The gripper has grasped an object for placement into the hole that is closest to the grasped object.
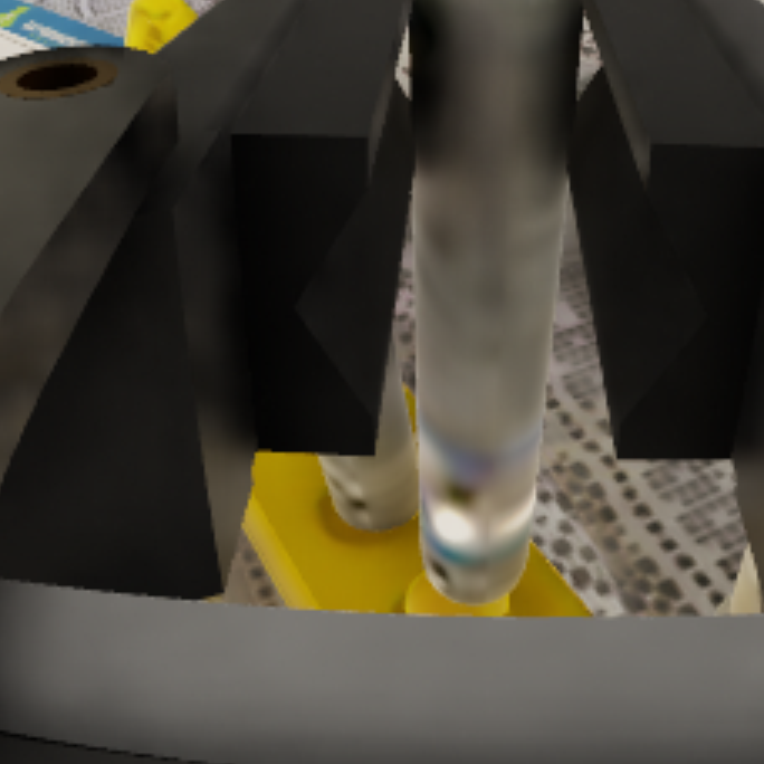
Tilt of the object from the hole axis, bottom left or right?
Left
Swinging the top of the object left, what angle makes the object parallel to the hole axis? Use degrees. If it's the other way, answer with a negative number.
+4.9
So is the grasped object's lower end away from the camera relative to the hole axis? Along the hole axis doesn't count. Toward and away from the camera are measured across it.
No
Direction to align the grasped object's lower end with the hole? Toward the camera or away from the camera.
Away
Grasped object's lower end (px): x=473, y=574
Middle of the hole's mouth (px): x=456, y=601
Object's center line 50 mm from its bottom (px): x=483, y=336
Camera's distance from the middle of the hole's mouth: 17.8 cm
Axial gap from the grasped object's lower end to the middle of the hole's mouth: 12 mm
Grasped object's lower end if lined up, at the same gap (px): x=451, y=561
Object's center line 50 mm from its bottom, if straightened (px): x=447, y=337
